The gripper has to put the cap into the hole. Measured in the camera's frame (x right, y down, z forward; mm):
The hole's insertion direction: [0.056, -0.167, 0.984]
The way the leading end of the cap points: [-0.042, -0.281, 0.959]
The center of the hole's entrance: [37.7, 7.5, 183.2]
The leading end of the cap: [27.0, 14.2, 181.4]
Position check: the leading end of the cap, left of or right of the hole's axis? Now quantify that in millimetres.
Left, 10.6 mm
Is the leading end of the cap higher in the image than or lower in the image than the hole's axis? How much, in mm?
Lower, 6.2 mm
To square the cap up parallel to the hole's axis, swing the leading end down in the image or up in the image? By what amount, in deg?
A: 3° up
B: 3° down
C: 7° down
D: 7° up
C
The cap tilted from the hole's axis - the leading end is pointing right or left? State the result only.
Left
